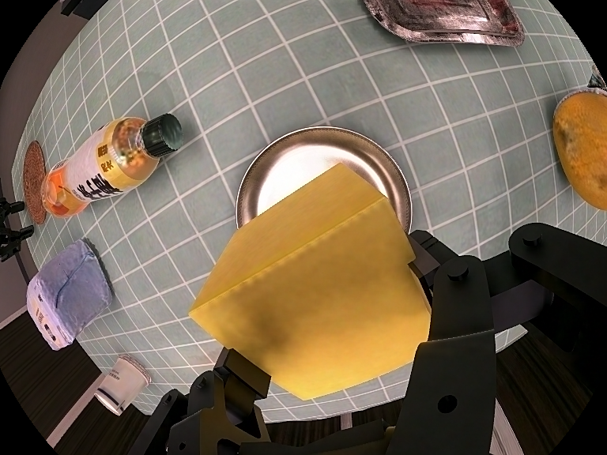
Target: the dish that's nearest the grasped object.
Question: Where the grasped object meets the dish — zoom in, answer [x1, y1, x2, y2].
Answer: [150, 85, 520, 455]
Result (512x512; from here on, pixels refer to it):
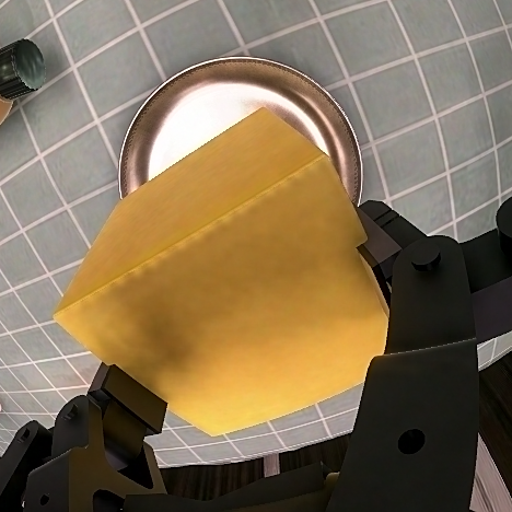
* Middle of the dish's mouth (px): [239, 186]
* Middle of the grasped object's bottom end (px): [234, 223]
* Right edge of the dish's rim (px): [357, 189]
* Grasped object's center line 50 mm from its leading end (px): [245, 303]
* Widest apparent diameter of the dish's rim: 237 px
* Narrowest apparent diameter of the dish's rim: 230 px
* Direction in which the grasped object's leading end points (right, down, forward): [0.00, -0.39, 0.92]
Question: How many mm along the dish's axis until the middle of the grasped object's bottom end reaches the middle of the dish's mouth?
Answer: Unclear when looking along the axis: about 28 to 46 mm. A look from the side would help.
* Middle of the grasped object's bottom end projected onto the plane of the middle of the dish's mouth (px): [235, 197]
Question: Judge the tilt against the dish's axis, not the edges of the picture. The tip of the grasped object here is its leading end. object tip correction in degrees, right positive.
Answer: 5
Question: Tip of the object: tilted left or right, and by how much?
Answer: Left by 5°
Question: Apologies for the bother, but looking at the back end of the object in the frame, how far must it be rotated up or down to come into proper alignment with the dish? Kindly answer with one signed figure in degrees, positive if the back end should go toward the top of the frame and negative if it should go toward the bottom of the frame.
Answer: +7°
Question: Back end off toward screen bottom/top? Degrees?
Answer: Toward screen bottom, 7°
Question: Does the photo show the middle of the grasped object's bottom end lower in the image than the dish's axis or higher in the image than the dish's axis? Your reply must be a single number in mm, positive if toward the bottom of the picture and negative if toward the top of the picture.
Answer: 6.2
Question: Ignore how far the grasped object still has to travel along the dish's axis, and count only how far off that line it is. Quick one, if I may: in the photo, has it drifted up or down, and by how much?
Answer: Down, 6.2 mm
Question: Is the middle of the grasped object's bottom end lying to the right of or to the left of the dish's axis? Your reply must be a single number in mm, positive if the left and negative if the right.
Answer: 2.2
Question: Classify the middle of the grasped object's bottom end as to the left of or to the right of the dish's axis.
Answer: Left
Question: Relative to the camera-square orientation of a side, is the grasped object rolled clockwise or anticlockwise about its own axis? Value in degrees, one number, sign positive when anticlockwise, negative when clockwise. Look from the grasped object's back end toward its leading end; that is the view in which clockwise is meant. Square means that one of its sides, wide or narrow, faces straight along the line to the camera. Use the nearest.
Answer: 24
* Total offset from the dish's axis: 6.6 mm
